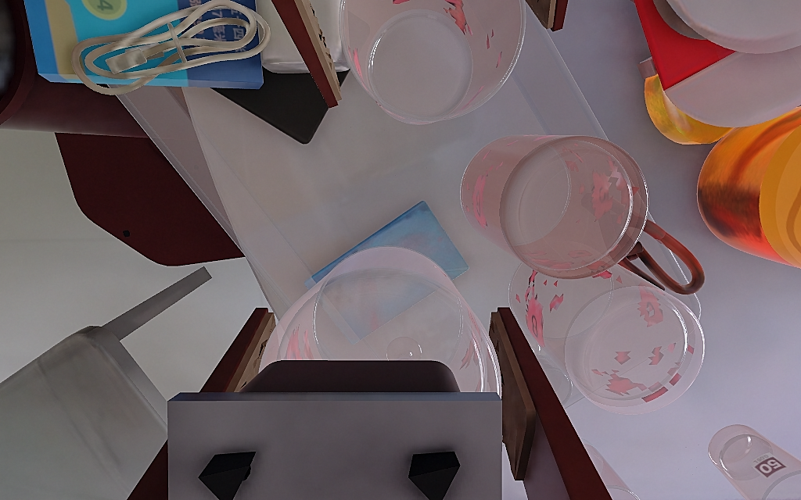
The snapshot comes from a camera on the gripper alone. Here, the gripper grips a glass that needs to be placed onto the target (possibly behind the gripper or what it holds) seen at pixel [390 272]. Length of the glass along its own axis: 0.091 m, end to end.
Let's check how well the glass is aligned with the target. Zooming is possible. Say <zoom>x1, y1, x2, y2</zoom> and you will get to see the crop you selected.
<zoom>260, 110, 650, 500</zoom>
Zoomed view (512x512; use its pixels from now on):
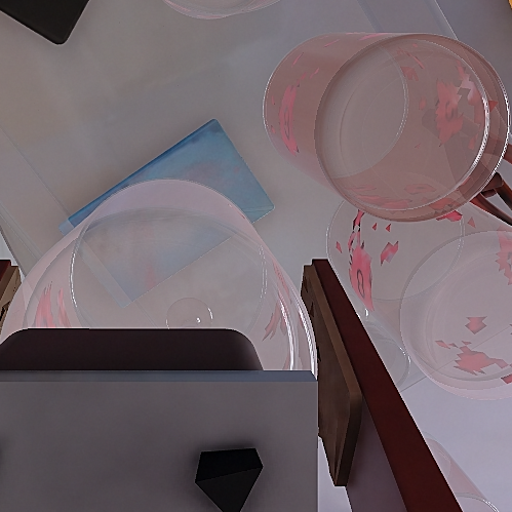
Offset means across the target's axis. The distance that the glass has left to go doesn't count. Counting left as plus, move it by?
-0.9 mm
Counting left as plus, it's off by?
0.9 mm
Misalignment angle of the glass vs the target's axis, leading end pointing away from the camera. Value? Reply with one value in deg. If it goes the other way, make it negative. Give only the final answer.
11
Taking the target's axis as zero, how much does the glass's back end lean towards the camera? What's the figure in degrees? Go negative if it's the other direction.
11
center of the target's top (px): (172, 213)
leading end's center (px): (168, 277)
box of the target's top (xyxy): [66, 116, 277, 303]
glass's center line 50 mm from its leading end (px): (164, 315)
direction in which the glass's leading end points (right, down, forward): [-0.01, -0.02, 1.00]
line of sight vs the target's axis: 16°
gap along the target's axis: 78.1 mm
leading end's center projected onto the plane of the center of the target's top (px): (170, 214)
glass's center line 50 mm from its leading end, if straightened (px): (165, 353)
